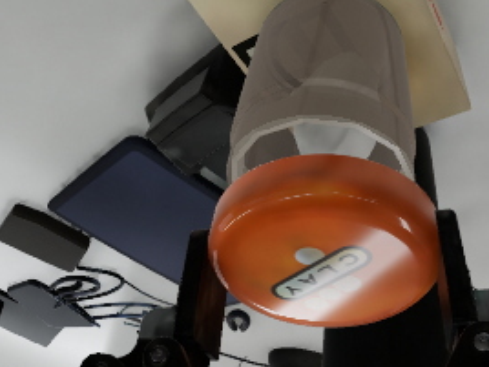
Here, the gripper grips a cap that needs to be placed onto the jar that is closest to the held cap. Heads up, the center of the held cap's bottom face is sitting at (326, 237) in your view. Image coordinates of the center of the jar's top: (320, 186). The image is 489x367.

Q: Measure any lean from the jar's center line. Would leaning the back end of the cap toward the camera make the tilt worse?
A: Yes

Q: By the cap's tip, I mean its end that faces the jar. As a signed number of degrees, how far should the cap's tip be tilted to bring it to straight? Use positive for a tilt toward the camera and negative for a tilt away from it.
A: +5°

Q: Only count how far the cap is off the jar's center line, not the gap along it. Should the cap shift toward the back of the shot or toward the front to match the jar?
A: Toward the back

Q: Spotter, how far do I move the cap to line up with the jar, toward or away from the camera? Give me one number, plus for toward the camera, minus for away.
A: -2.9 mm

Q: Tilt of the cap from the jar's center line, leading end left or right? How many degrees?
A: Left, 1°
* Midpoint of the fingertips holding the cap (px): (324, 216)
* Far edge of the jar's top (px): (318, 237)
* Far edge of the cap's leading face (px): (321, 296)
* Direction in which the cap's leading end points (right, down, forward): [0.00, -0.67, 0.74]
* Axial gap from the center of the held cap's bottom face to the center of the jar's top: 23.4 mm
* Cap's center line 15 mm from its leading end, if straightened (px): (323, 278)
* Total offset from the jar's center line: 4.1 mm
